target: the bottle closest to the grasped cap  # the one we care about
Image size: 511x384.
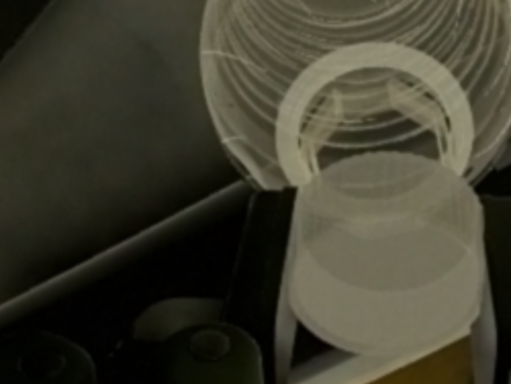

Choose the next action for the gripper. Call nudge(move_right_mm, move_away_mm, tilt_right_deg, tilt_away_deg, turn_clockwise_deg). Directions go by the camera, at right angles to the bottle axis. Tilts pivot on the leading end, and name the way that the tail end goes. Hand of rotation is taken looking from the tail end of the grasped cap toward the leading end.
nudge(0.2, -7.1, 6, -9, 0)
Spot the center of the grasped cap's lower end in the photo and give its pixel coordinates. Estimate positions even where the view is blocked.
(387, 229)
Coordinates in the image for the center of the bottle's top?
(379, 172)
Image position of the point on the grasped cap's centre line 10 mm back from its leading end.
(387, 274)
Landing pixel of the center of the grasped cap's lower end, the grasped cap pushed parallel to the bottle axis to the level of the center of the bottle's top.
(384, 212)
